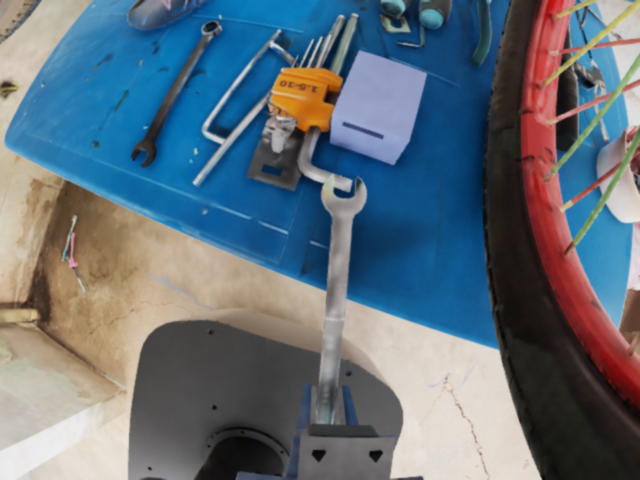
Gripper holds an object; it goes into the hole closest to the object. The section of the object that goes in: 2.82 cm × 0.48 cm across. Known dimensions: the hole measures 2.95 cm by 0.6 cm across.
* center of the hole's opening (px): (362,130)
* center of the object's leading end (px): (345,175)
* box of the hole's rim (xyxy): [341, 121, 384, 139]
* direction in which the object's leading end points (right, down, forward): [0.08, -0.99, 0.08]
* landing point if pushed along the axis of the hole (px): (362,128)
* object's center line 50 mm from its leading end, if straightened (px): (318,250)

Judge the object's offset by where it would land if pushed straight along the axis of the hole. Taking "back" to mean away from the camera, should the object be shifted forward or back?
back

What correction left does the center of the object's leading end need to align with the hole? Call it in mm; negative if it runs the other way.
-0.7

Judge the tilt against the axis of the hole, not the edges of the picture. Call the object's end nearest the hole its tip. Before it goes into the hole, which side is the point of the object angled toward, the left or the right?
It's angled toward the left.

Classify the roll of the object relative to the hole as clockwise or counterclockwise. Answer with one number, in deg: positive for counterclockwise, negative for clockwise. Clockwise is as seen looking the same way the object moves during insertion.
-2

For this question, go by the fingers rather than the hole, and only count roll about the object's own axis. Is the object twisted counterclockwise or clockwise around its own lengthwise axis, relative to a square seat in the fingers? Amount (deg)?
clockwise, 1 degree

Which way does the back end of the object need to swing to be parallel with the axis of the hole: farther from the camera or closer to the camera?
closer
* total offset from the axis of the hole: 2.4 mm
